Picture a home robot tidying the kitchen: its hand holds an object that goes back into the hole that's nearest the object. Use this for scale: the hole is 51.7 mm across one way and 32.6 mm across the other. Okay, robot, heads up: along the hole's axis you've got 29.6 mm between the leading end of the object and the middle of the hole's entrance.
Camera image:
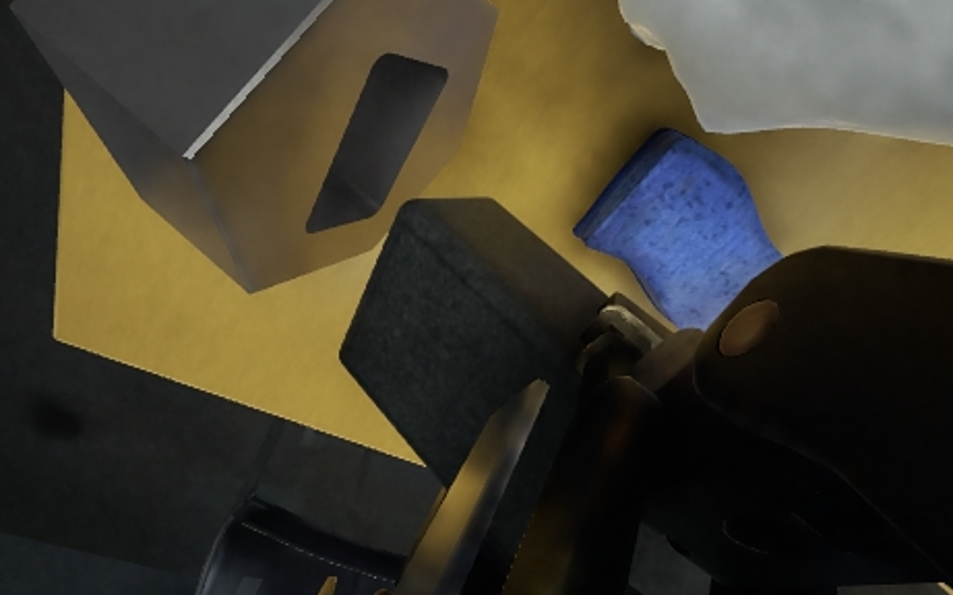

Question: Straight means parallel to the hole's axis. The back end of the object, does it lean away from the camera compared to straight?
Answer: No
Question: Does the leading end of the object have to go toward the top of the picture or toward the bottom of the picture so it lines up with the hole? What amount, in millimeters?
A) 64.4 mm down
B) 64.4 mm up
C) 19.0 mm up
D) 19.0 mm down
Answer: C
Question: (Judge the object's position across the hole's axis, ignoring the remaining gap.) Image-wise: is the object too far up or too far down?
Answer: Too far down
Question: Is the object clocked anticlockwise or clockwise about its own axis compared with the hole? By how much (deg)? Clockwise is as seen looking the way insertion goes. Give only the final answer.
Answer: anticlockwise, 2 degrees
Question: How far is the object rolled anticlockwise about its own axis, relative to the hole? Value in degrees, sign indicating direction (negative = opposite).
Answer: 2
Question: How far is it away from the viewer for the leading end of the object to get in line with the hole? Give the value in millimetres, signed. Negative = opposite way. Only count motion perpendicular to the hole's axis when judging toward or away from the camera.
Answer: 5.2
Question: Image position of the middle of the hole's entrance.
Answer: [378, 151]
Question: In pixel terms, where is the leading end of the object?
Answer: [409, 273]
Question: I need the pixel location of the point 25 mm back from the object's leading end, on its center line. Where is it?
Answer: [475, 341]
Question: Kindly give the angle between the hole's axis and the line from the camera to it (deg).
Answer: 62 degrees
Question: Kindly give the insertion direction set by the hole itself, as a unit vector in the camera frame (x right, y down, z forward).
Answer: [-0.76, -0.65, 0.05]
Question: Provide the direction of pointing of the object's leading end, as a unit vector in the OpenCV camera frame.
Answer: [-0.69, -0.66, 0.29]
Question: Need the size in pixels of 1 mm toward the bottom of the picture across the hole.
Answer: 3.7
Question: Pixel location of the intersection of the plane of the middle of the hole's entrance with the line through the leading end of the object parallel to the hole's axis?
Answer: [323, 199]
